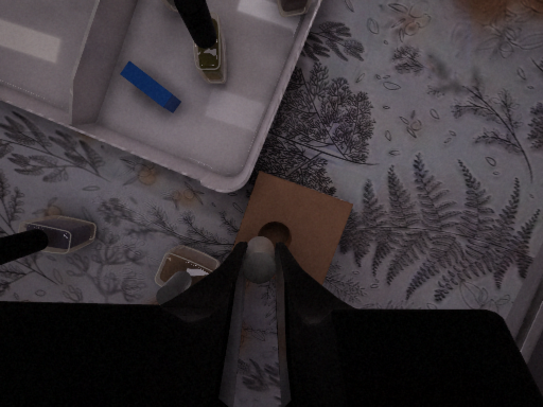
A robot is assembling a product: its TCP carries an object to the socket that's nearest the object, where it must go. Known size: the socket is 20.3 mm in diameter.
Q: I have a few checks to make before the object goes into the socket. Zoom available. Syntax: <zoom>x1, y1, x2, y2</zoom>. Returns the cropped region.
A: <zoom>200, 190, 310, 300</zoom>
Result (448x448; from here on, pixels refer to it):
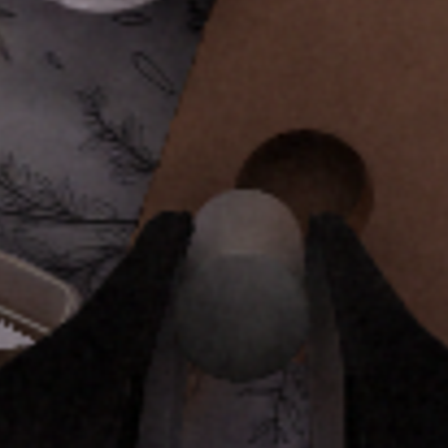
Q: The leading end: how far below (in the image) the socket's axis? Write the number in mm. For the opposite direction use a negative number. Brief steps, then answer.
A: Leading end at (244, 244), socket at (304, 197)
Gap along the axis ≈ 20.0 mm
Pushed straight in, it lands at (245, 206)
Its miss has a component of 8.2 px down in the image
Scale that way ≈ 6.65 px/mm
Offset = 8.2 / 6.65 = 1.2 mm
=> 1.2
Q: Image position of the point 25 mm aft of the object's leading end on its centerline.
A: (241, 307)
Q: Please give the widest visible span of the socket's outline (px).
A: 140 px
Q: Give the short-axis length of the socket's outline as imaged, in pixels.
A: 134 px
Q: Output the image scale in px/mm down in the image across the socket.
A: 6.7
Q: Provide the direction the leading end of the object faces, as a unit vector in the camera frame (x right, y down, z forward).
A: [-0.02, -0.12, 0.99]
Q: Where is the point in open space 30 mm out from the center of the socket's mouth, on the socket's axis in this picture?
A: (314, 256)
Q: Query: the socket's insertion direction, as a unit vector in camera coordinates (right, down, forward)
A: [-0.03, -0.12, 0.99]
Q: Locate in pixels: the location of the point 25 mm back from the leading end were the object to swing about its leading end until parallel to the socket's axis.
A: (243, 308)
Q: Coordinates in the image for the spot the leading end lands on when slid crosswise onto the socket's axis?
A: (310, 234)
